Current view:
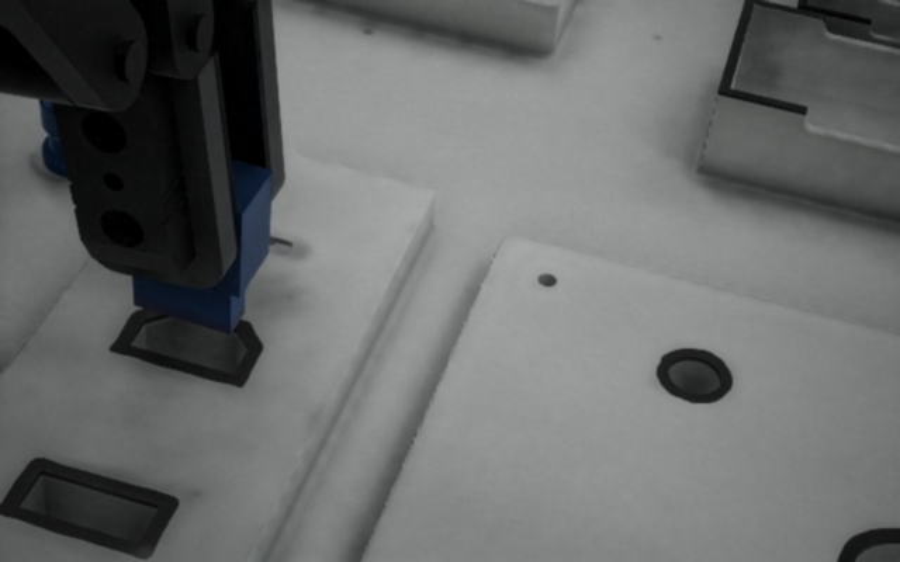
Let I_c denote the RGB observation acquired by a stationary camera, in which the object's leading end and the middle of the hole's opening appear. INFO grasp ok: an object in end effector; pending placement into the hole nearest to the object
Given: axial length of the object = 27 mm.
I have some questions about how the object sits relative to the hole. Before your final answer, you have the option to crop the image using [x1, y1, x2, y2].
[20, 210, 260, 450]
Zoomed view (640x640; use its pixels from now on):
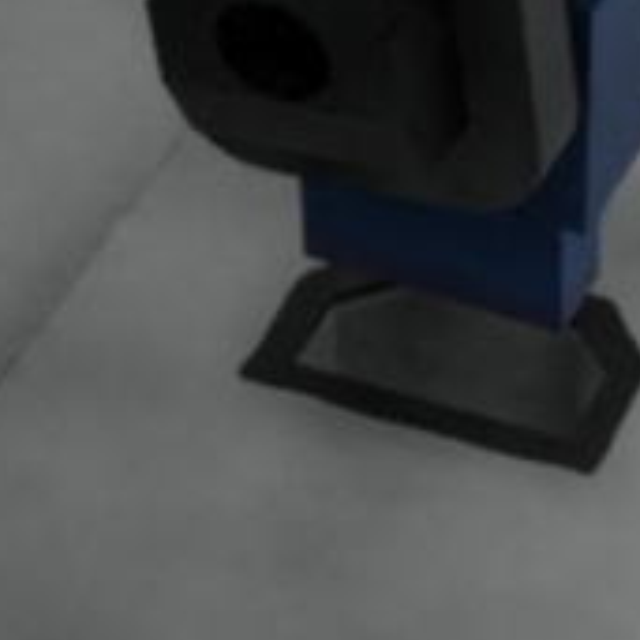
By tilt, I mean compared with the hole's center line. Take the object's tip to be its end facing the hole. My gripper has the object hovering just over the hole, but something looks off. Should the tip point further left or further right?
Further right.
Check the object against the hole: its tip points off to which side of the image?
Left
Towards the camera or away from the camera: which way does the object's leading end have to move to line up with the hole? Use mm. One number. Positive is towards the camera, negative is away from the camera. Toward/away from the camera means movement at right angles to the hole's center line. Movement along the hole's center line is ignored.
-0.3
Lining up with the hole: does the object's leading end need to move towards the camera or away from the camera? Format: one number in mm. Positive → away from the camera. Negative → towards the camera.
+0.3
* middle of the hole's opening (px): x=464, y=348
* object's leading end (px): x=458, y=255
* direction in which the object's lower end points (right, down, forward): [-0.11, 0.75, 0.66]
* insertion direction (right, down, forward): [-0.08, 0.74, 0.66]
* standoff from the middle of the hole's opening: 8.1 mm
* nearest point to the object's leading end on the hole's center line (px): x=461, y=252
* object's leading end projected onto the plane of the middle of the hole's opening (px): x=462, y=351
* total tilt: 2 degrees
